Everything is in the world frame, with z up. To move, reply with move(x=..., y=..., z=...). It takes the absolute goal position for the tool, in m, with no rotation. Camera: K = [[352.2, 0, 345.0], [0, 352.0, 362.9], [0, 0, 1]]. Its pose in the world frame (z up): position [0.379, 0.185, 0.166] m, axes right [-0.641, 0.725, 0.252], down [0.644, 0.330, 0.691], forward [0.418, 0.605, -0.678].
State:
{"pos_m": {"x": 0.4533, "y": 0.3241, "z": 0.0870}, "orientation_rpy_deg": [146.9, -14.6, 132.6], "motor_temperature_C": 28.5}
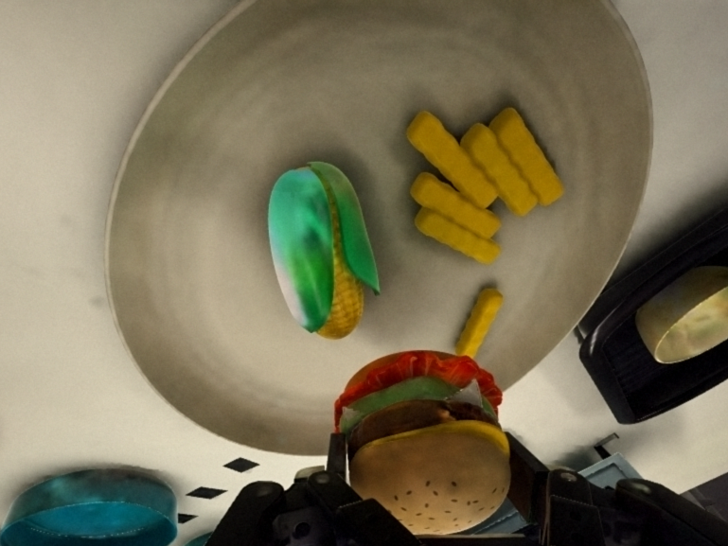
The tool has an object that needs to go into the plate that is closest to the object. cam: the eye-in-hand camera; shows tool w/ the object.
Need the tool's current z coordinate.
0.0870
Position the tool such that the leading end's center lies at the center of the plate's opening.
move(x=0.4318, y=0.3065, z=0.0599)
